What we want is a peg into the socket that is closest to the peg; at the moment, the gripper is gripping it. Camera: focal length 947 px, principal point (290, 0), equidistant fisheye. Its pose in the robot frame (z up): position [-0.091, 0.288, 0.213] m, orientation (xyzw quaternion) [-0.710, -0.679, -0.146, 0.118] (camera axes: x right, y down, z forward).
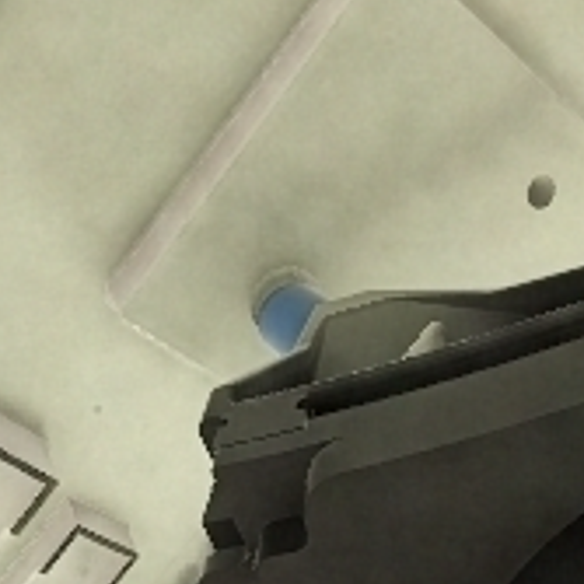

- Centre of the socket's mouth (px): (285, 302)
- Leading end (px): (292, 318)
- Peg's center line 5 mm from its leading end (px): (300, 324)
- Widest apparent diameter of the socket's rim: 73 px
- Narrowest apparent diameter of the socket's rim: 63 px
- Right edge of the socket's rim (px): (319, 297)
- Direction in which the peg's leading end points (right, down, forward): [-0.36, 0.05, 0.93]
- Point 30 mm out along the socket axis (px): (339, 348)
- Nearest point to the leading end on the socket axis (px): (304, 318)
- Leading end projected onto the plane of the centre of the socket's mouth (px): (273, 301)
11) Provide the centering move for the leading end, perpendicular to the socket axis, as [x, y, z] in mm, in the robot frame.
[0.6, 2.9, 0.0]
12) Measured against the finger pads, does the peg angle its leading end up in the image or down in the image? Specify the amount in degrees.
Unclear from this view: probably between 5.0 deg up and 27.0 deg down. A closer look or another angle would help.
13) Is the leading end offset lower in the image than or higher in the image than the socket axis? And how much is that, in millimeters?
Higher, 1 mm
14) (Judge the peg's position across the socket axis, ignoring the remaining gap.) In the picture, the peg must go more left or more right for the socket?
More right
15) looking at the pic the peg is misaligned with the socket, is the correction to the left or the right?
to the right
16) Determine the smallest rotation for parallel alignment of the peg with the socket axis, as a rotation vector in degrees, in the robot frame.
[0, 5, 0]
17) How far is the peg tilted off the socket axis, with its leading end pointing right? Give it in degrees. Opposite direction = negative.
0.5
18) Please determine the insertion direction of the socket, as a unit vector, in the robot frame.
[0.00, 0.00, -1.00]
